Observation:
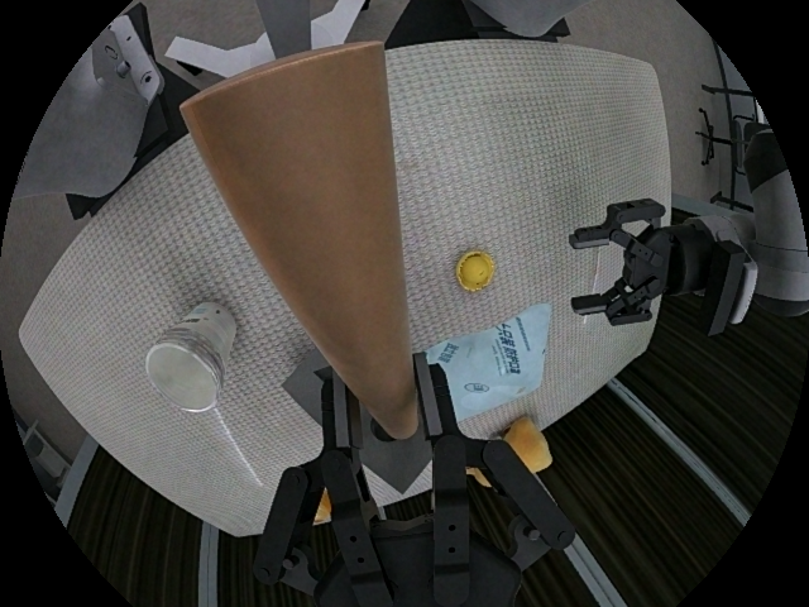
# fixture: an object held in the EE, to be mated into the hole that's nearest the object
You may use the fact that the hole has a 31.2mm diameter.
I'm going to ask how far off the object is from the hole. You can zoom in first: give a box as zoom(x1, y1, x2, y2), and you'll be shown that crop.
zoom(360, 370, 490, 500)
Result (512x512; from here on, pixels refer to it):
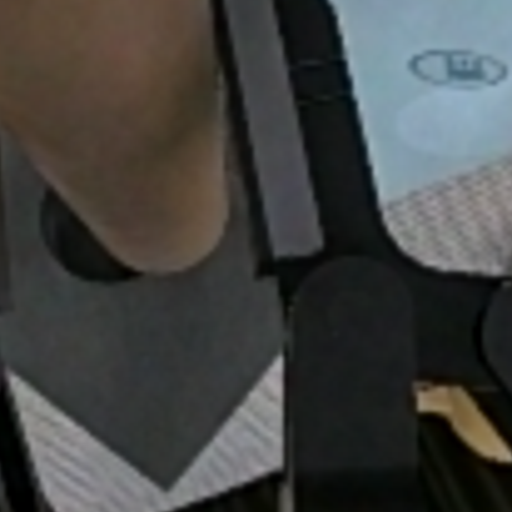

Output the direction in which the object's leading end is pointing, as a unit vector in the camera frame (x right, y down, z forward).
[0.06, 0.55, 0.83]

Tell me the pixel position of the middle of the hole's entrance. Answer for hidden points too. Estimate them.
(107, 217)

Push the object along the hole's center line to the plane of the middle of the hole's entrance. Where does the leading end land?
(164, 217)

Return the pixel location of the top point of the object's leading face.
(161, 146)

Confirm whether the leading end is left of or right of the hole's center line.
Right

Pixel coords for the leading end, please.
(160, 209)

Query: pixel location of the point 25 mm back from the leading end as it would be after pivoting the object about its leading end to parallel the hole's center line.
(152, 189)

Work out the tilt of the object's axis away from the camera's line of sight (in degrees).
10

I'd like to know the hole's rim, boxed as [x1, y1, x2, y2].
[39, 151, 175, 283]

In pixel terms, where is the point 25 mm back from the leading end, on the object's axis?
(152, 189)

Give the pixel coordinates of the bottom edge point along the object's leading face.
(160, 274)
